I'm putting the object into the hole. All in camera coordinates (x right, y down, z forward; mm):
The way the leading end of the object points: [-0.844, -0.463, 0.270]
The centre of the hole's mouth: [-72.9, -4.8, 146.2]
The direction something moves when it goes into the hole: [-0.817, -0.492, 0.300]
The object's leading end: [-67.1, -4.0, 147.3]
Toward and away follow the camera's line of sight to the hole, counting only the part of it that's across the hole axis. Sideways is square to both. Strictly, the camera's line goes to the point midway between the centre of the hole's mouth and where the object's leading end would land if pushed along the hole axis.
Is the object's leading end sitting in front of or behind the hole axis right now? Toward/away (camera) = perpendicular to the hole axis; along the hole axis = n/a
behind
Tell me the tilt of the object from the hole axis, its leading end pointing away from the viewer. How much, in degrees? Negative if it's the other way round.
-1
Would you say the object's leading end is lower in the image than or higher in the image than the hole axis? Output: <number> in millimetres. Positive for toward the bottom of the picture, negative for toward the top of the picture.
-2.9
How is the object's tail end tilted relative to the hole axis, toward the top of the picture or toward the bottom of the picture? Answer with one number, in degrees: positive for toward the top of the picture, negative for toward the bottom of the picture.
+3
